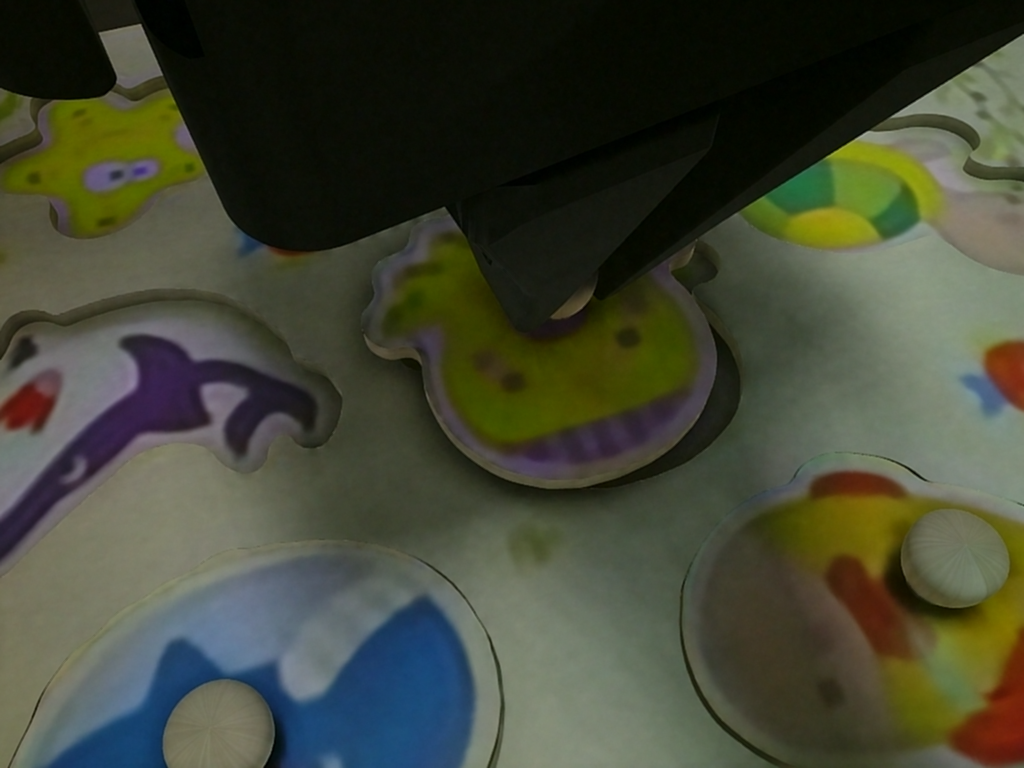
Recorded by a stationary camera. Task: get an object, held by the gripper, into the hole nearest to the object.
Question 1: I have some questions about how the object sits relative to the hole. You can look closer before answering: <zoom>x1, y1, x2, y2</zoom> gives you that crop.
<zoom>270, 10, 890, 630</zoom>
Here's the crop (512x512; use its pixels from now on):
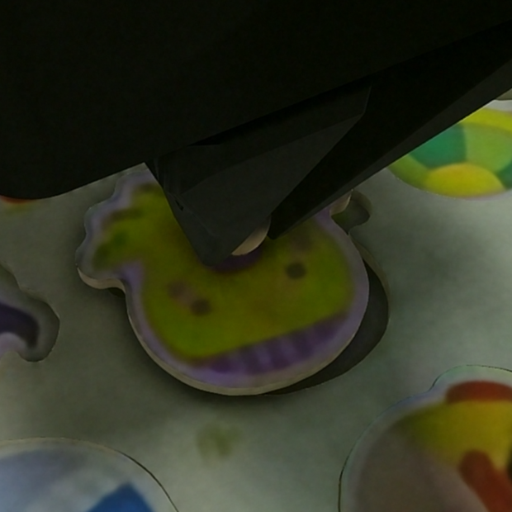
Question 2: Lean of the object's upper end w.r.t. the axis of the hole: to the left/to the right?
Right
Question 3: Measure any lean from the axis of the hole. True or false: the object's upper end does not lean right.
false
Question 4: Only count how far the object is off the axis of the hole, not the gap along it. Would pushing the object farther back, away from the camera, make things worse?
No
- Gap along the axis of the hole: 6.0 mm
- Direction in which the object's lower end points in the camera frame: [0.00, 0.48, 0.88]
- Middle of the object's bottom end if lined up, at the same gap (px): [253, 245]
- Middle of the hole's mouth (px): [253, 263]
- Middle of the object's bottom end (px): [229, 254]
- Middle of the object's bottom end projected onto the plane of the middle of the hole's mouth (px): [229, 272]
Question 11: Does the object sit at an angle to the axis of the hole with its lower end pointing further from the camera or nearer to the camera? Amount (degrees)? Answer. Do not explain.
Further, 5°
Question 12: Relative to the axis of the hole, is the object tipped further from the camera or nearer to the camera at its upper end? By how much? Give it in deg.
Nearer, 5°
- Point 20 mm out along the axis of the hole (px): [255, 198]
